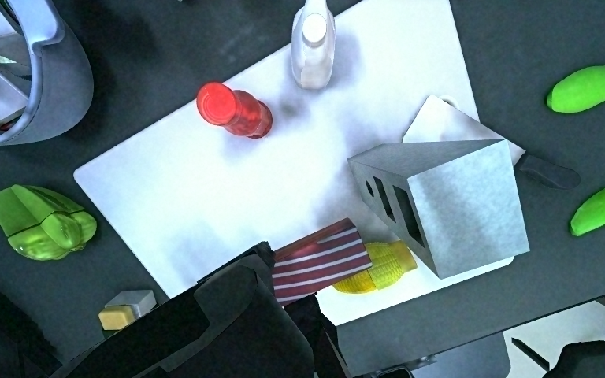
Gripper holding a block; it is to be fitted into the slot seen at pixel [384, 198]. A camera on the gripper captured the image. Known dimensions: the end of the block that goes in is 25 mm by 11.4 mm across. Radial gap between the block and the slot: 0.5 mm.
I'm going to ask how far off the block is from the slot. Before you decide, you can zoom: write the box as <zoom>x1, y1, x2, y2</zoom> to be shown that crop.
<zoom>210, 140, 440, 370</zoom>
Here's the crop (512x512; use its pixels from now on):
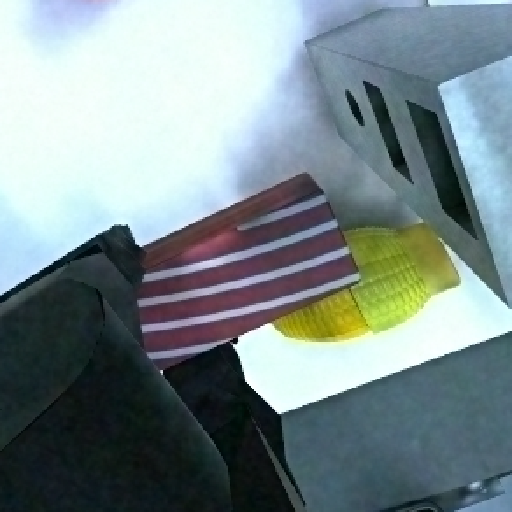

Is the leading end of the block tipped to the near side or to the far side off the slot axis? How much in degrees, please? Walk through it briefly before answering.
If it were straight, the block would be seen about 87° from end-on
It's seen about 84° from end-on
Its back end leans 87 - 84 = 3° to the near side, so its leading end points to the far side
Answer: 3 degrees to the far side

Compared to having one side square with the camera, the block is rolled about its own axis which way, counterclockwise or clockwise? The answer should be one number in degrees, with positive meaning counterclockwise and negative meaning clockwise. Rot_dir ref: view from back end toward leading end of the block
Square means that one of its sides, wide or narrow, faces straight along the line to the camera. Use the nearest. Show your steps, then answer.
Across its leading end, its midline runs from [315, 178] to [354, 267]
Square to the camera, that would run from [309, 174] to [363, 277]
So it's rolled about 33° clockwise
Answer: -33

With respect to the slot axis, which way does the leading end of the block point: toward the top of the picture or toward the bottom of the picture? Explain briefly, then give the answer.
Leading end at [335, 223]
30 mm back along its center line: [217, 277]
If it were straight, that would be at [215, 268]
The difference has a component of 8.9 px toward the bottom of the picture
At about 4.52 px/mm, that's 8.9 / 4.52 = 2.0 mm
Its back end leans asin(2.0 / 30) = 4° that way, so its leading end points toward the top of the picture
Answer: Up

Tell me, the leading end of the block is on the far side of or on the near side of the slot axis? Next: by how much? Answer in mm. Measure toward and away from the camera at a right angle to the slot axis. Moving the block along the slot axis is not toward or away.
6.3 mm to the near side

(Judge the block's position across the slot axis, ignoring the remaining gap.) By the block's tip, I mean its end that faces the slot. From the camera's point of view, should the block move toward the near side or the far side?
Toward the far side.
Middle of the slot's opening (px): [387, 130]
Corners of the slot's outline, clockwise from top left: [361, 79], [379, 87], [414, 185], [393, 167]
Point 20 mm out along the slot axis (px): [311, 160]
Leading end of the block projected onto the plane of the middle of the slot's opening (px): [425, 190]
